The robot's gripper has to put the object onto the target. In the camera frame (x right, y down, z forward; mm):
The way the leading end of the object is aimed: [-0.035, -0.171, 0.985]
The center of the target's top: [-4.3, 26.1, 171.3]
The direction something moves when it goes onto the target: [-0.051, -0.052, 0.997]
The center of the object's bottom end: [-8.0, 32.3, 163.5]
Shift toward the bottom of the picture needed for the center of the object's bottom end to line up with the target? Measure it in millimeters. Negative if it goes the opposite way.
-5.8
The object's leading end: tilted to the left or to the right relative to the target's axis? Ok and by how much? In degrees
1° right
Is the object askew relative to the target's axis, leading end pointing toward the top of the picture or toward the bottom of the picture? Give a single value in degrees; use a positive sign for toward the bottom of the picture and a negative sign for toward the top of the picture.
-7
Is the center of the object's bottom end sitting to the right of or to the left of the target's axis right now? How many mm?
4.2 mm left
